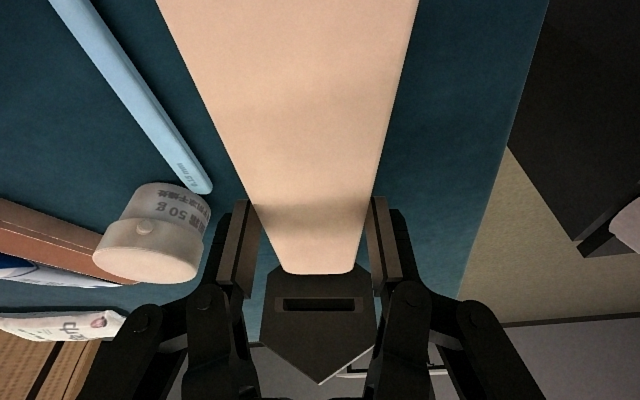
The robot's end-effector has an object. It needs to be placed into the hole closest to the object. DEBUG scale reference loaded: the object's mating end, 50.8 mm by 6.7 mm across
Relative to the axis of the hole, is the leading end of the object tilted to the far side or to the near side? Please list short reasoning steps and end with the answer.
Leading end at (318, 270)
50 mm back along its center line: (315, 244)
If it were straight, that would be at (316, 239)
The difference has a component of 4.9 px to the near side
At about 1.5 px/mm, that's 4.9 / 1.5 = 3.3 mm
Its tail end leans asin(3.3 / 50) = 4° that way, so its leading end points to the far side
=> Far side
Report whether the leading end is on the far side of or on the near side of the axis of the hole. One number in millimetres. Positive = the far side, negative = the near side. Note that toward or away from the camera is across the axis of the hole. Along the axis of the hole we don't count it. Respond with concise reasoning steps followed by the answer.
Leading end at (318, 270), hole at (318, 304)
Gap along the axis ≈ 9.2 mm
Pushed straight in, it lands at (318, 274)
Its miss has a component of 29.8 px to the far side
Scale that way ≈ 1.33 px/mm
Offset = 29.8 / 1.33 = 22.4 mm
=> 22.4
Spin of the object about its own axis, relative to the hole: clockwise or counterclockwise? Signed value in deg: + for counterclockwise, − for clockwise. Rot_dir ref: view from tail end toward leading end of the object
1
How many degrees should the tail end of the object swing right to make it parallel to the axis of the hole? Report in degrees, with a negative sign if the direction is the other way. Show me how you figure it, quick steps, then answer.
Leading end at (318, 270)
50 mm back along its center line: (315, 244)
If it were straight, that would be at (316, 239)
The difference has a component of 0.9 px left
At about 1.67 px/mm, that's 0.9 / 1.67 = 0.5 mm
Its tail end leans asin(0.5 / 50) = 1° that way, so its leading end points right
=> 1
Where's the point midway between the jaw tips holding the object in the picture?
(311, 216)
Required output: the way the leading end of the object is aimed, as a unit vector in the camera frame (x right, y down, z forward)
[0.03, 0.54, 0.84]
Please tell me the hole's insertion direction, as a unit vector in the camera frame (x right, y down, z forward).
[0.03, 0.60, 0.80]
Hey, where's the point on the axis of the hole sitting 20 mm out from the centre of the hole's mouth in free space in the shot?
(317, 296)
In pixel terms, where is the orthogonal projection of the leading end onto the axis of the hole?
(318, 301)
